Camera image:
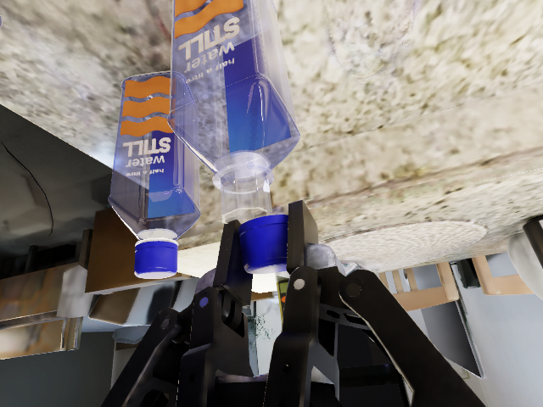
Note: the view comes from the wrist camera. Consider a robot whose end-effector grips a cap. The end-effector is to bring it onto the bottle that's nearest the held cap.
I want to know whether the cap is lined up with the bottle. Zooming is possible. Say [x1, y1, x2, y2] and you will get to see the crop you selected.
[160, 160, 330, 330]
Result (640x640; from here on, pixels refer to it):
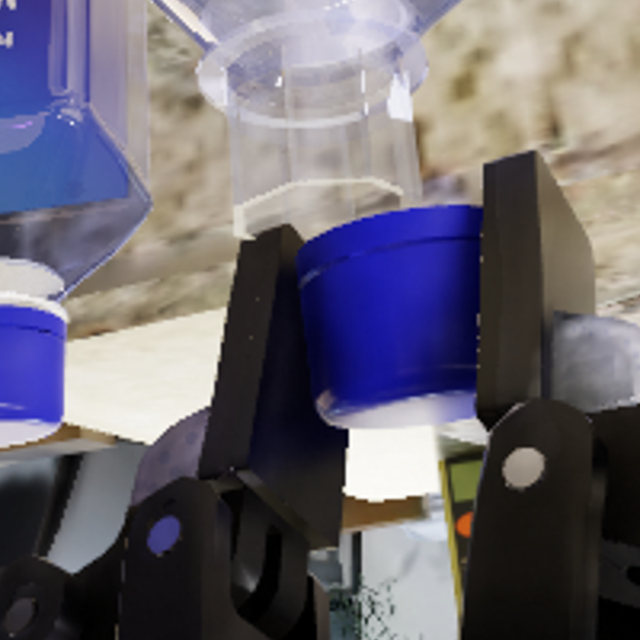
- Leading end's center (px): [411, 245]
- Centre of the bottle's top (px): [327, 216]
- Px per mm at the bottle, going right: 7.6
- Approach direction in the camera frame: [-0.12, -0.91, 0.40]
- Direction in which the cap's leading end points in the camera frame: [-0.14, -0.92, 0.35]
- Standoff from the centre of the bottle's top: 3.4 mm
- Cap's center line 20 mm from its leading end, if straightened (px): [429, 391]
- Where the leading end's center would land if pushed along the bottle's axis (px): [409, 222]
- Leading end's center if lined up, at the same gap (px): [329, 240]
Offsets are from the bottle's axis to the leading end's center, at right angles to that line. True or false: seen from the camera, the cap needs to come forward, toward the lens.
True
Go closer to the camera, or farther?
Closer.
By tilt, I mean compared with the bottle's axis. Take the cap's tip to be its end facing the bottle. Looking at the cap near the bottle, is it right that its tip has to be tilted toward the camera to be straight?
No
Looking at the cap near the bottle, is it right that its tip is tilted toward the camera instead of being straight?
Yes
